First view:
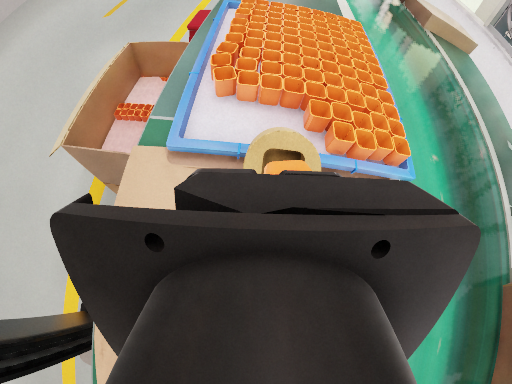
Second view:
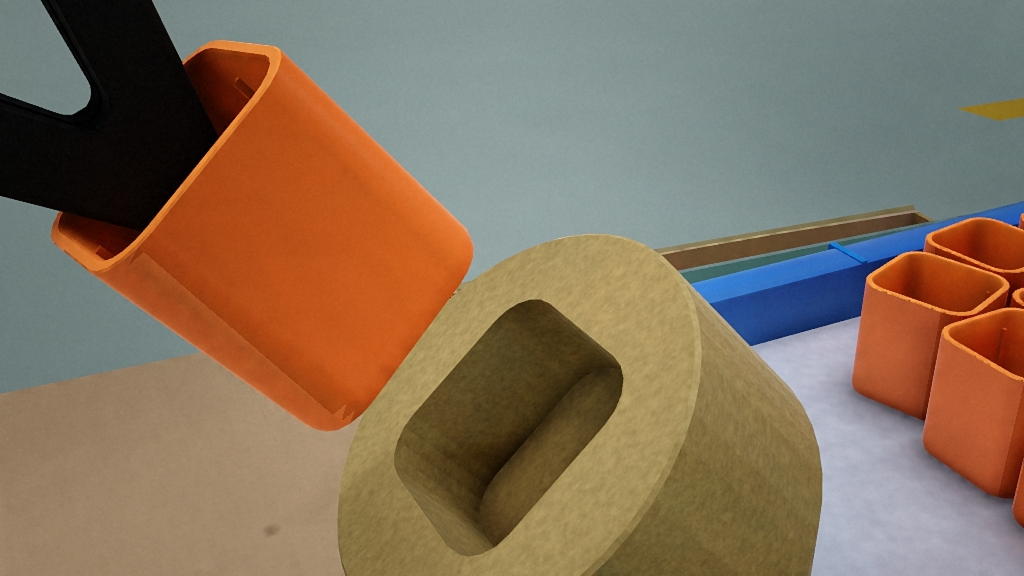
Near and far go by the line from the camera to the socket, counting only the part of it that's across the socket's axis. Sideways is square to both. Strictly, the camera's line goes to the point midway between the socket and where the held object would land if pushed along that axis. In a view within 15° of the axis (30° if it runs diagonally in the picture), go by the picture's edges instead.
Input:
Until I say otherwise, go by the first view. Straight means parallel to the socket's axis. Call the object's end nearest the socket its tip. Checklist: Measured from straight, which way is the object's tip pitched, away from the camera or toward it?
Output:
The tip is pitched 2° away from the camera.
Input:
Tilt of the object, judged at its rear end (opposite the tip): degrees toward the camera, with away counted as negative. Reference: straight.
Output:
2°
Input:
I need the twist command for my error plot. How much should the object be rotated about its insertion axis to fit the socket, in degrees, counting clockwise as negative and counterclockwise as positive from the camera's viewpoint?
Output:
-11°
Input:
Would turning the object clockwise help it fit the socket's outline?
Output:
Yes.
